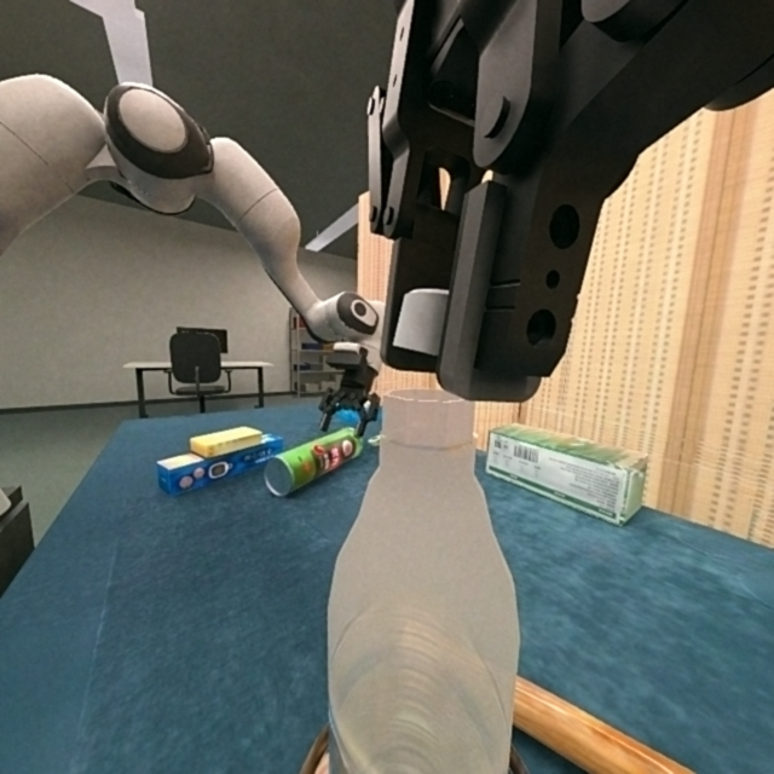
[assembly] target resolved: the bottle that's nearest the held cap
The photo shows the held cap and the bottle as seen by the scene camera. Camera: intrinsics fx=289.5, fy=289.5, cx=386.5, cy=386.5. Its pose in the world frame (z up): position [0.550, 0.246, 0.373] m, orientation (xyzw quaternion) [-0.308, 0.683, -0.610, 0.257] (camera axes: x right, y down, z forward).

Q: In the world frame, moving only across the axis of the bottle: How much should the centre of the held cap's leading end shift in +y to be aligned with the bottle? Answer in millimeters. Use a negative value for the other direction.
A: 3.5
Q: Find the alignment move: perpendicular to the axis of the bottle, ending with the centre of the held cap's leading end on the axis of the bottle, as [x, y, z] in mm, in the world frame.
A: [3.6, 3.5, 0.0]
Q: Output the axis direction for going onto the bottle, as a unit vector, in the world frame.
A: [0.00, 0.00, -1.00]
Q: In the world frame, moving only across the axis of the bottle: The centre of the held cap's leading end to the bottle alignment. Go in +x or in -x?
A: +x
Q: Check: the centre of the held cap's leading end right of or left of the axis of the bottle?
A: right
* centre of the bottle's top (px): (428,394)
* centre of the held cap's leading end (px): (448,358)
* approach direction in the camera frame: [-0.03, 0.99, 0.12]
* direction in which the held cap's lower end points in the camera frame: [-0.23, 0.96, 0.14]
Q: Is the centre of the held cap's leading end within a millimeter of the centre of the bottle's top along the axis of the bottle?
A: no
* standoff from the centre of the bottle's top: 9.8 mm
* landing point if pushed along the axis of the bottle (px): (446,394)
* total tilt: 12°
